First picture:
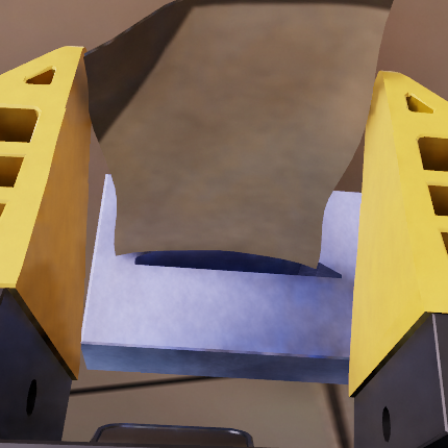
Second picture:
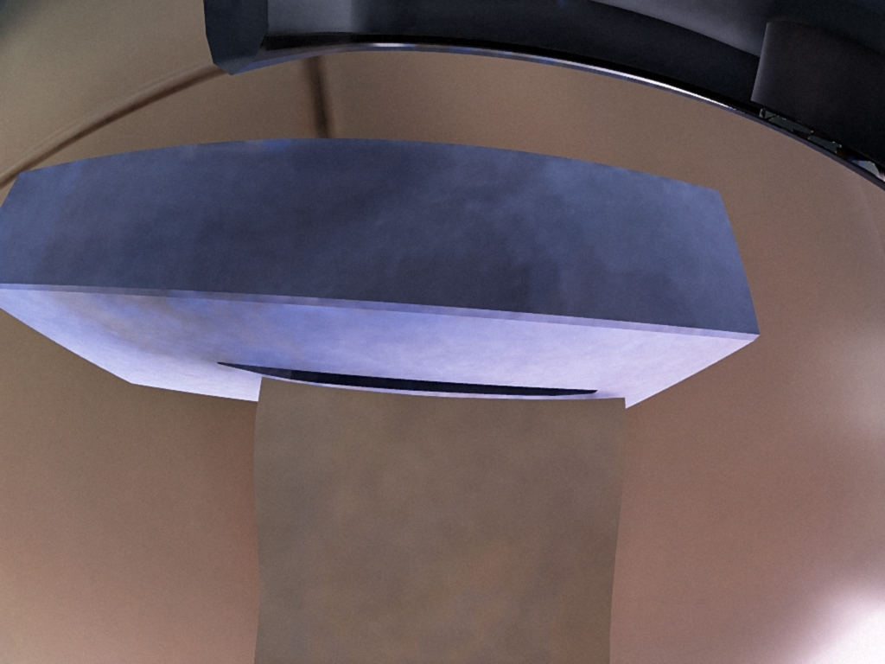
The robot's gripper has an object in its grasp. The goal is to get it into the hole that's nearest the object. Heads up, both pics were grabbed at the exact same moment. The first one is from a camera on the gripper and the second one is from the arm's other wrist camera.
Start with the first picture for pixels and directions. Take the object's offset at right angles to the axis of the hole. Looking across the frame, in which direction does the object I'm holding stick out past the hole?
To the left.
